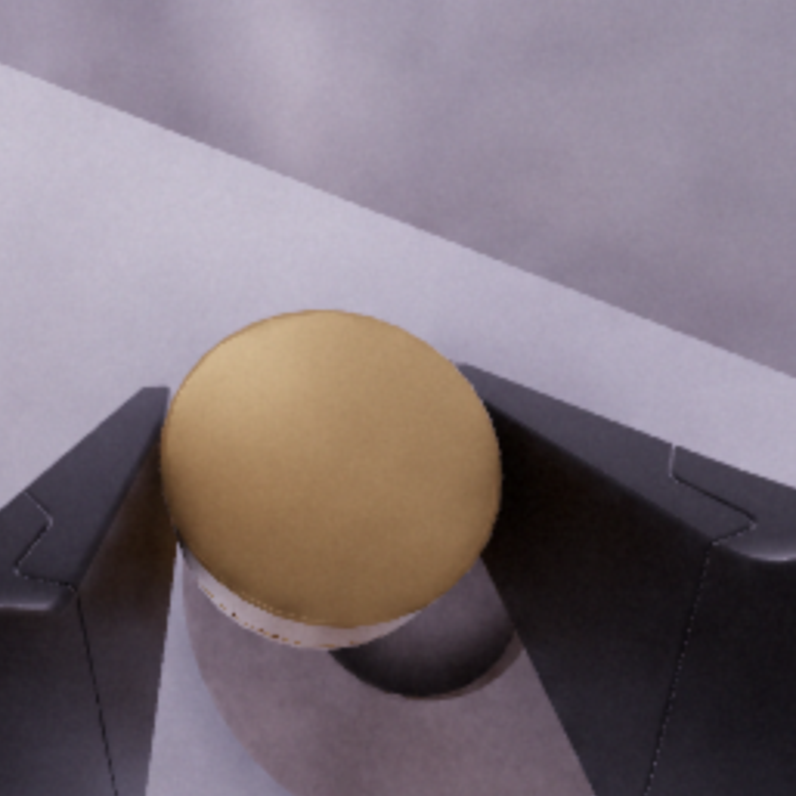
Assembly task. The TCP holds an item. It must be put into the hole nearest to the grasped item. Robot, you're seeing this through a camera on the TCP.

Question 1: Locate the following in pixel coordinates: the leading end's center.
(311, 505)
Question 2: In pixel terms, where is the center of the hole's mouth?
(415, 574)
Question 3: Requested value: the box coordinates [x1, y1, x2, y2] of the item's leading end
[174, 382, 451, 649]
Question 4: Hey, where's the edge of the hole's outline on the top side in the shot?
(403, 458)
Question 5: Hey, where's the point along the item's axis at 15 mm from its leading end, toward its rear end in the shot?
(320, 472)
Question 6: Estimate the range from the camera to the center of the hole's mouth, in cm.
13.9 cm
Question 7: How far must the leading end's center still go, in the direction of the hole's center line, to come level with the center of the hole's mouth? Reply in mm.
Hard to tell when looking along the axis: about 28 to 43 mm. A look from the side would settle it.
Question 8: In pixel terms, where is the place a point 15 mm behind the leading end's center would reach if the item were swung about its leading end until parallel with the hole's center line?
(315, 484)
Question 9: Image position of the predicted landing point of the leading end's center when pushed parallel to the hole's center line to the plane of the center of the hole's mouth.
(305, 535)
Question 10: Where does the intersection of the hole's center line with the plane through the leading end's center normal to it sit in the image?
(451, 554)
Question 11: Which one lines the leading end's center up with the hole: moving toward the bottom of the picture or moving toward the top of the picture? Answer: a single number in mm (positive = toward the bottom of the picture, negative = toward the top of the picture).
7
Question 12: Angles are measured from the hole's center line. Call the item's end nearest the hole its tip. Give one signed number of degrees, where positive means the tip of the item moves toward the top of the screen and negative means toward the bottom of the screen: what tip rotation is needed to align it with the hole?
5
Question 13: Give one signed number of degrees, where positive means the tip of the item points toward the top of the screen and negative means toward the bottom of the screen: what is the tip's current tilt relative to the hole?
-5
